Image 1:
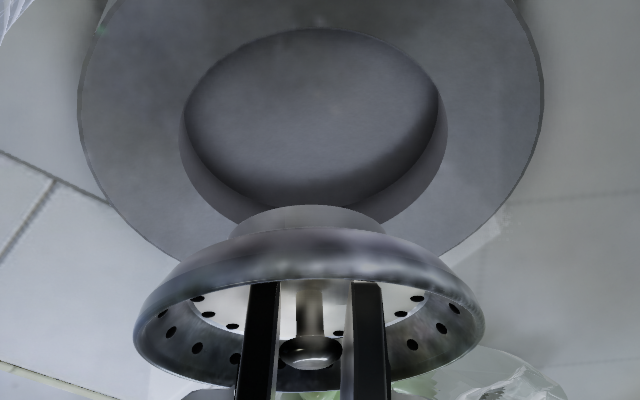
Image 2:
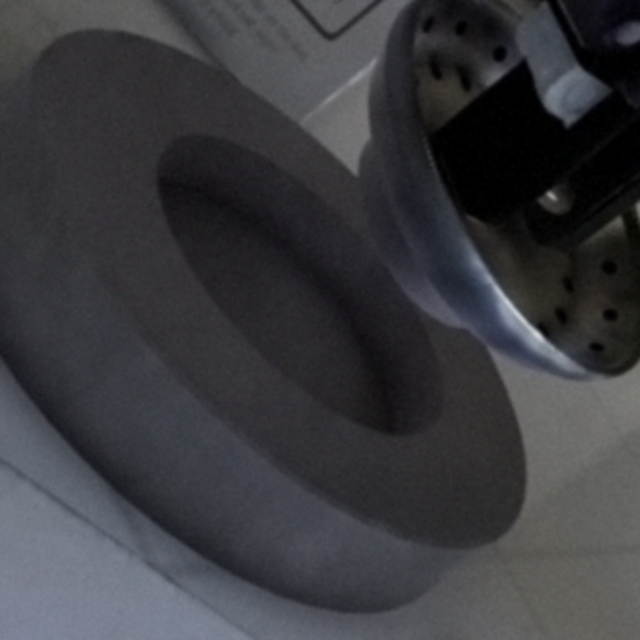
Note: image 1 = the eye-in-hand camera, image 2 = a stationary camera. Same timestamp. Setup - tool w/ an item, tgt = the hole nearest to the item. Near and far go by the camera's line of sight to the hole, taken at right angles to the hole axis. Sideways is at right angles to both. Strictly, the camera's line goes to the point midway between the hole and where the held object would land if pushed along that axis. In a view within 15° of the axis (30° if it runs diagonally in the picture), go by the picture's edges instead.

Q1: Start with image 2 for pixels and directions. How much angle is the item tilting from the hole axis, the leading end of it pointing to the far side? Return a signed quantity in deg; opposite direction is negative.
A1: 9
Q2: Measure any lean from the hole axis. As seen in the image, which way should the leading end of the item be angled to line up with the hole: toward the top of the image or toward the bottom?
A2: bottom
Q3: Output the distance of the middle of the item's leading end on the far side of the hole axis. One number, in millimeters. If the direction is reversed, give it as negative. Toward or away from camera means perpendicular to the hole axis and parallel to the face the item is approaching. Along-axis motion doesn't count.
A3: -7.0
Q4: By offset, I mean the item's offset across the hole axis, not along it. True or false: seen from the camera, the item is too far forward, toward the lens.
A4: True
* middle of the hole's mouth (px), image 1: (314, 149)
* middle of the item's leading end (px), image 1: (307, 244)
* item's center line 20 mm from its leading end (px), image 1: (309, 320)
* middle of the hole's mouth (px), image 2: (311, 284)
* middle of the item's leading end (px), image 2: (425, 230)
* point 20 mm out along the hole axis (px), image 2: (387, 223)
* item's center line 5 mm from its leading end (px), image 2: (447, 220)
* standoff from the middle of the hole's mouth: 27.5 mm
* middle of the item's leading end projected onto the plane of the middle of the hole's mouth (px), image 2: (318, 315)
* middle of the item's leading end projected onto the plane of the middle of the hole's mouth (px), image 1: (303, 172)
